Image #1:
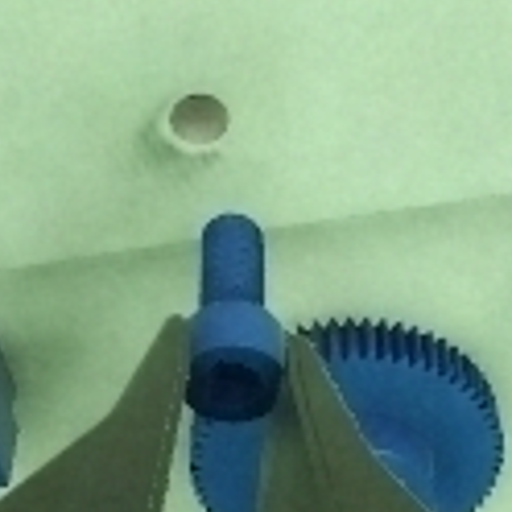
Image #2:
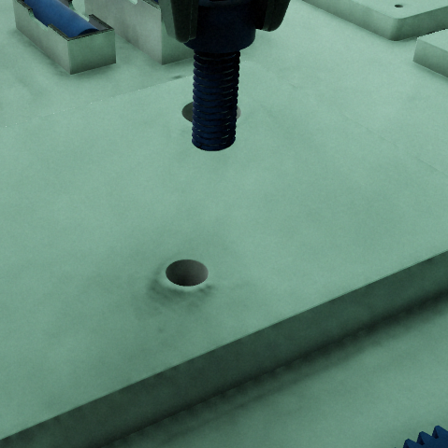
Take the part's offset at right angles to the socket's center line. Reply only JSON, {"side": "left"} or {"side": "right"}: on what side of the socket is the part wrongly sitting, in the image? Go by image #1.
{"side": "right"}
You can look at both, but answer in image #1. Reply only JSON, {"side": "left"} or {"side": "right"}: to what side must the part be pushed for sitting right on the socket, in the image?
{"side": "left"}
